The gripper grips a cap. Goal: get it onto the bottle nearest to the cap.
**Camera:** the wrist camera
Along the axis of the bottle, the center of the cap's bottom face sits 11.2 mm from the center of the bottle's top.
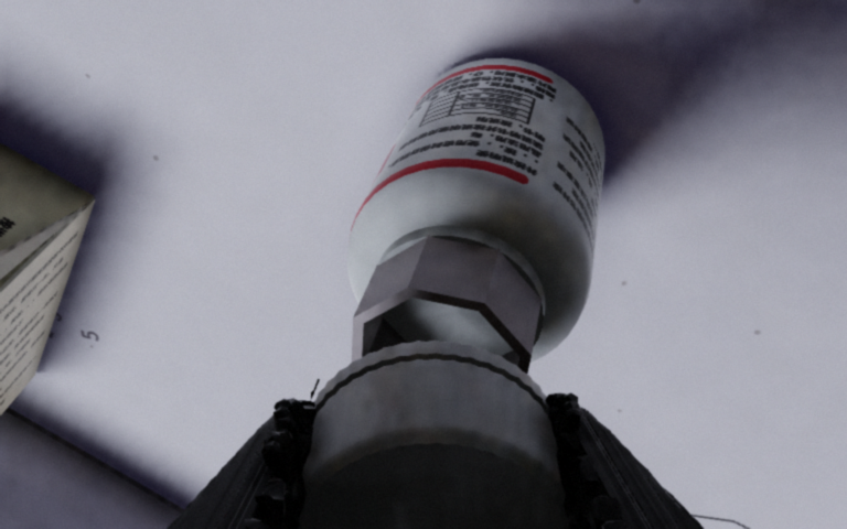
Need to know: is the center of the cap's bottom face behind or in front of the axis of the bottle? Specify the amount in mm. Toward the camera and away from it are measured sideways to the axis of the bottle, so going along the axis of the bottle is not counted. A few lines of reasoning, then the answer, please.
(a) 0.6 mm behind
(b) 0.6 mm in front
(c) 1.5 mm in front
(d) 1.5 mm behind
Leading end at [431, 441], bottle at [437, 363]
Gap along the axis ≈ 11.2 mm
Pushed straight on, it lands at [450, 376]
Its miss has a component of 8.2 px away from the viewer
Scale that way ≈ 5.57 px/mm
Offset = 8.2 / 5.57 = 1.5 mm
So: d
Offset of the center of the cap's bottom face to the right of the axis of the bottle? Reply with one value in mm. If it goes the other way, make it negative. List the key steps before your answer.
Leading end at [431, 441], bottle at [437, 363]
Gap along the axis ≈ 11.2 mm
Pushed straight on, it lands at [450, 376]
Its miss has a component of 15.5 px to the right
Scale that way ≈ 7.81 px/mm
Offset = 15.5 / 7.81 = 2.0 mm
So: +2.0
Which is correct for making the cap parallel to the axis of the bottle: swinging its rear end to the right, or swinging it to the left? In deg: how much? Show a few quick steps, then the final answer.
Leading end at [431, 441]
10 mm back along its center line: [431, 504]
If it were straight, that would be at [411, 509]
The difference has a component of 17.8 px to the right
At about 9.24 px/mm, that's 17.8 / 9.24 = 1.9 mm
Its rear end leans asin(1.9 / 10) = 11° that way, so its leading end points to the left
So: left, 11 deg
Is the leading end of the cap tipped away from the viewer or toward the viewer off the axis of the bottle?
away
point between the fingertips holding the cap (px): [431, 441]
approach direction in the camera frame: [0.22, -0.58, 0.78]
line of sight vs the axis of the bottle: 44 deg
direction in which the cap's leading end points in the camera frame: [0.00, -0.51, 0.86]
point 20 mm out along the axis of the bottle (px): [399, 486]
